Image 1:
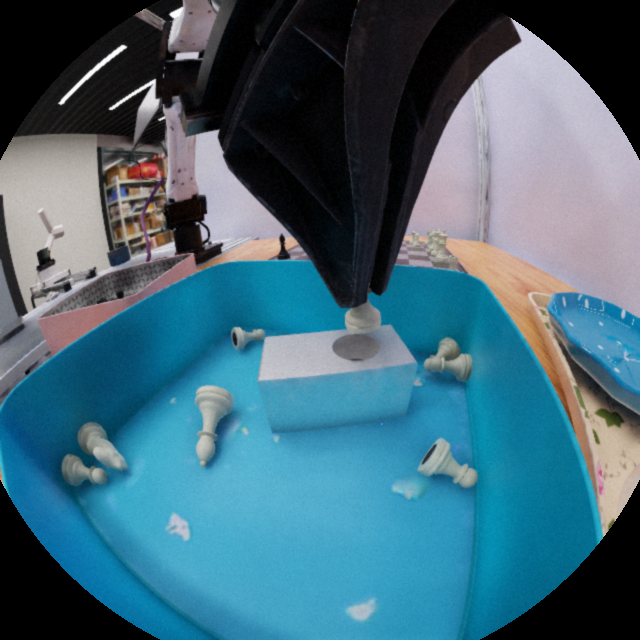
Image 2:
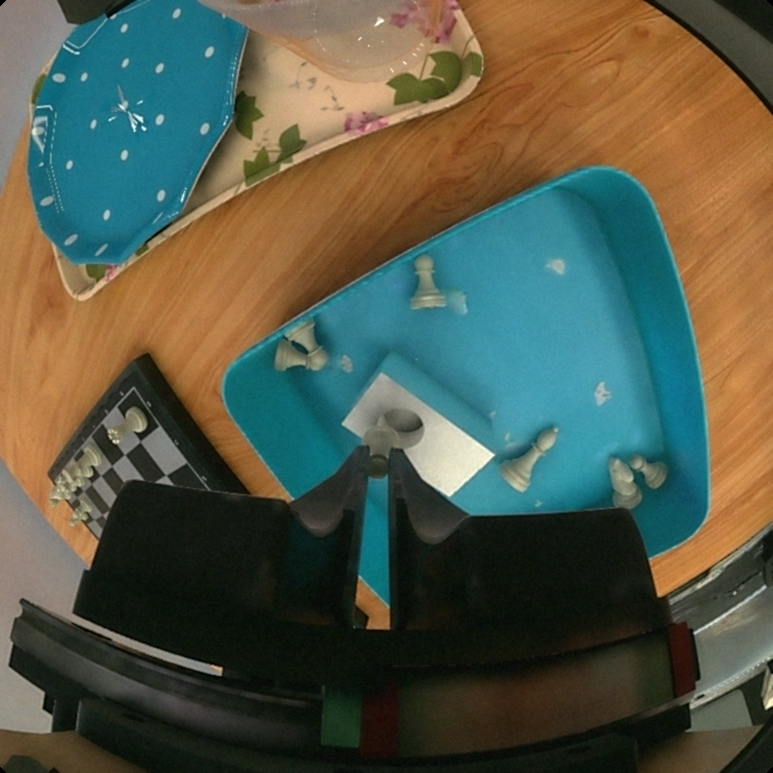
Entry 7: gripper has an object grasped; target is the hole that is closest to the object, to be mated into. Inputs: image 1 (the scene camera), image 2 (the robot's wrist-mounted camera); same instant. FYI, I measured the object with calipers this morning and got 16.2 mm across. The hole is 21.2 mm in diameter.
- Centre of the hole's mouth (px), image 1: (356, 346)
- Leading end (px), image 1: (363, 323)
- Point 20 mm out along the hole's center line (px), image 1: (356, 305)
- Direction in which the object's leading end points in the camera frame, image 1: [0.15, 0.85, 0.51]
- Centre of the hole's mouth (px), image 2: (400, 428)
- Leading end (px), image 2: (381, 440)
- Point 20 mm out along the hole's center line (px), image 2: (393, 453)
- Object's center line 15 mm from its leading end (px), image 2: (378, 461)
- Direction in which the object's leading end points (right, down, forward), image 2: [0.06, -0.42, 0.91]
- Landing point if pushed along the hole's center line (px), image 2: (384, 432)
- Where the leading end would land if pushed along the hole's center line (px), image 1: (362, 338)
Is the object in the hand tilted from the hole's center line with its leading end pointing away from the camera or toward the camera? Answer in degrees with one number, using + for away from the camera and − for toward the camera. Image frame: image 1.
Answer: 4
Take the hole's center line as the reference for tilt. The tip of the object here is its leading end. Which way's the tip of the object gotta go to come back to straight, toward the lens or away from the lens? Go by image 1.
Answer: Toward
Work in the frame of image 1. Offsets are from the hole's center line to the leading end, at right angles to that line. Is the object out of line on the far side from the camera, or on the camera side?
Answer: On the far side from the camera, 7.1 mm.
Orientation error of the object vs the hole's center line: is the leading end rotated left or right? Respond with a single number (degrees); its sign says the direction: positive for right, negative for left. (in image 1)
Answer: 5
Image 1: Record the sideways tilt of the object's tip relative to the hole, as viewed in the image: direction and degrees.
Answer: Right, 5°
